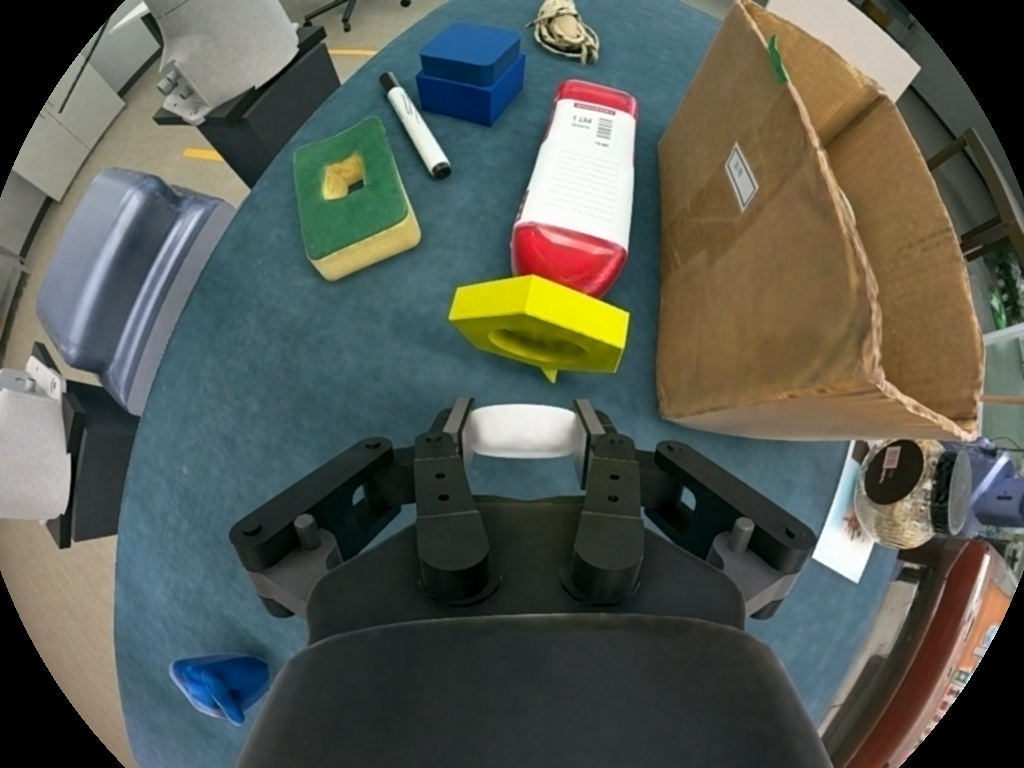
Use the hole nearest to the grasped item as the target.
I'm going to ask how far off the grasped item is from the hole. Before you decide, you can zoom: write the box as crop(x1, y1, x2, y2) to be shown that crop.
crop(420, 320, 620, 520)
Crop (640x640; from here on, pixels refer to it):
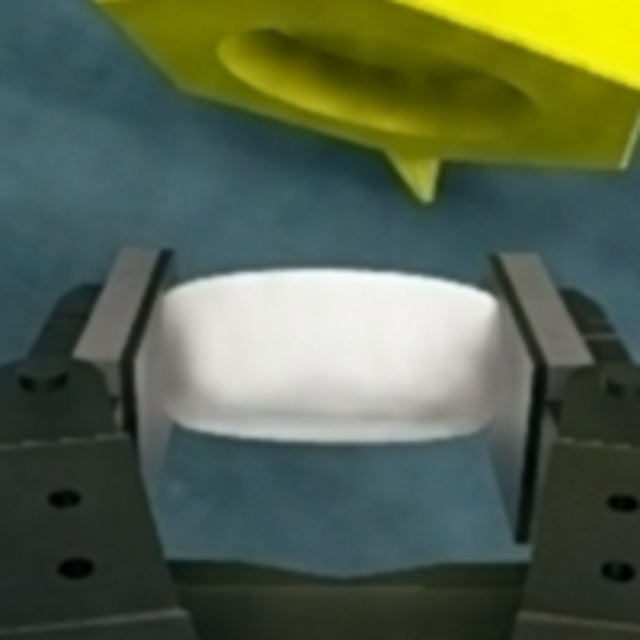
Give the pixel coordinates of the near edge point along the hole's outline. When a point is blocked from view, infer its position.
x=389, y=40
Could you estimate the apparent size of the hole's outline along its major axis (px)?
334
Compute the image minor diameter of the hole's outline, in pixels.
88
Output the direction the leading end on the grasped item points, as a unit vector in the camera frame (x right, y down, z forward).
[0.03, -0.96, 0.28]
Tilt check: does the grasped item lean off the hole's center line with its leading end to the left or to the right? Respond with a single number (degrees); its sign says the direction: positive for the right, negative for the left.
-11
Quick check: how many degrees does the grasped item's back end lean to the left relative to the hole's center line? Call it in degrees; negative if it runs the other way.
-11
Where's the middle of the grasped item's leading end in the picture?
x=331, y=307
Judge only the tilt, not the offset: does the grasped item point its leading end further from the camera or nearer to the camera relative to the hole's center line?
further
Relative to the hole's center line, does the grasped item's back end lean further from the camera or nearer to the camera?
nearer
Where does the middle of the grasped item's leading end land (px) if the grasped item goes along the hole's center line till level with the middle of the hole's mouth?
x=380, y=89
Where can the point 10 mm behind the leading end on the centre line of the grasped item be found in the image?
x=329, y=388
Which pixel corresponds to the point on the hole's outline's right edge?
x=540, y=126
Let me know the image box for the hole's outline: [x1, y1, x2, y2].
[217, 28, 543, 139]
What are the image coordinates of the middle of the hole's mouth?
x=379, y=89
